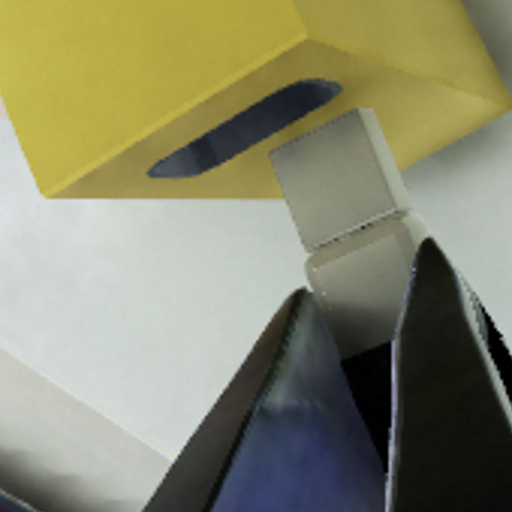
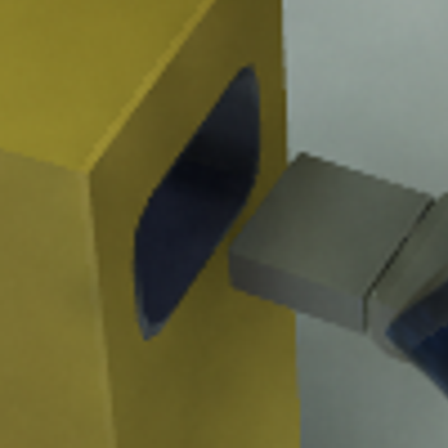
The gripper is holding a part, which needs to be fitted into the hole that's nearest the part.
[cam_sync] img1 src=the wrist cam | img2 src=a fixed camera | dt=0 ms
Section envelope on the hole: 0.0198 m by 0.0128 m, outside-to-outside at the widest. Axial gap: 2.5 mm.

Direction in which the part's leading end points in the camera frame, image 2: [-0.83, -0.32, 0.46]
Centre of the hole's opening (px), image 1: (245, 131)
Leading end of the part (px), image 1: (319, 129)
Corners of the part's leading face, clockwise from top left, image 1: (265, 151), (357, 105), (374, 108), (284, 152)
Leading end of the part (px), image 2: (263, 218)
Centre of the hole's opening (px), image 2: (199, 201)
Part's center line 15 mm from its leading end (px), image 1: (369, 257)
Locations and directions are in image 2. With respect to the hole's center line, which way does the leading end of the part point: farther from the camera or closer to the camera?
Farther
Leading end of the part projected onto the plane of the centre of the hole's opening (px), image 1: (309, 109)
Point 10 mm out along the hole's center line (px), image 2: (319, 236)
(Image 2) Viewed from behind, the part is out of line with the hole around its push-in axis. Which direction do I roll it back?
Clockwise
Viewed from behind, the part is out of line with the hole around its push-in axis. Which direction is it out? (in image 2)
Counterclockwise
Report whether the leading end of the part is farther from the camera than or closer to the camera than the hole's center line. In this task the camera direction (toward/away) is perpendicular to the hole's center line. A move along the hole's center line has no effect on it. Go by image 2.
Farther
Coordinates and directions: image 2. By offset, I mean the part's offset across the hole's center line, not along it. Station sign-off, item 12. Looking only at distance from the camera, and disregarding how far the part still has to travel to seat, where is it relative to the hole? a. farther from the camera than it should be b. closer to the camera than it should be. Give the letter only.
a
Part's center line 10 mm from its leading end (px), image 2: (377, 257)
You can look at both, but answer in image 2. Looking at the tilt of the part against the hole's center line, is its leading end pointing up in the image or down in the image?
Up
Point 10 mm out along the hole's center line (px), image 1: (284, 215)
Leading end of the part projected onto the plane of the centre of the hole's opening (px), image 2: (234, 209)
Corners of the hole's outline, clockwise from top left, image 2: (251, 59), (257, 181), (146, 345), (135, 223)
